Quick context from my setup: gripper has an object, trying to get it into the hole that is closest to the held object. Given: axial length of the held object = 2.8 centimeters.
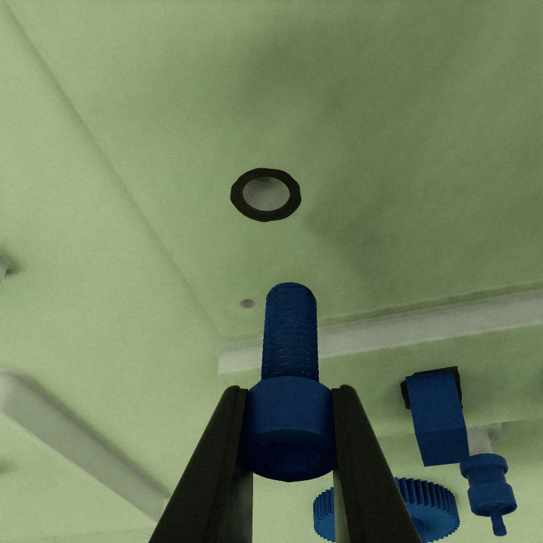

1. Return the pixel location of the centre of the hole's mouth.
[266, 196]
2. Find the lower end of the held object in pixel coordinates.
[291, 300]
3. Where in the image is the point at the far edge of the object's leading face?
[290, 317]
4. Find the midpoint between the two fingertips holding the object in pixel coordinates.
[296, 420]
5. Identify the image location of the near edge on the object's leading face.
[292, 281]
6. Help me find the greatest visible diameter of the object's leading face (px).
51 px
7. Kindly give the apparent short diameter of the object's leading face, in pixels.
36 px
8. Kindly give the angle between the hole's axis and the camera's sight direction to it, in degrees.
39 degrees
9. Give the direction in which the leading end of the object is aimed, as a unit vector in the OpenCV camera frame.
[0.03, -0.66, 0.75]
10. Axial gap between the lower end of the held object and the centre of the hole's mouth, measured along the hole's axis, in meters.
0.0202 m
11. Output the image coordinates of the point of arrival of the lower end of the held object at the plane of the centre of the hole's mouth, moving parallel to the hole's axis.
[290, 219]
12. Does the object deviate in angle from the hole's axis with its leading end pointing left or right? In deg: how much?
right, 1 degree
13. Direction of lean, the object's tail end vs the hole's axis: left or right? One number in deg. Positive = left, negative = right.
1
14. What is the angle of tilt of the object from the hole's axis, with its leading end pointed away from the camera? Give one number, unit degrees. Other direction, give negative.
6
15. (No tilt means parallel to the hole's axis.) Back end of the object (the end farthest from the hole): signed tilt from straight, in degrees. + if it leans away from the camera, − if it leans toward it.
-6°
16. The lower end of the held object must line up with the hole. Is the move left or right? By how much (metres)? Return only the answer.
left, 0.0047 m
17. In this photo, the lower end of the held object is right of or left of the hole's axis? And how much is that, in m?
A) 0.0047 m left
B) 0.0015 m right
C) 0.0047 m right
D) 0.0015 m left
C
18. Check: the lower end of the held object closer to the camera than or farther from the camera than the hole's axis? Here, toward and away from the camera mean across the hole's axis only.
farther
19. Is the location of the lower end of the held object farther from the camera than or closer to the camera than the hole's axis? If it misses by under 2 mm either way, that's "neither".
farther
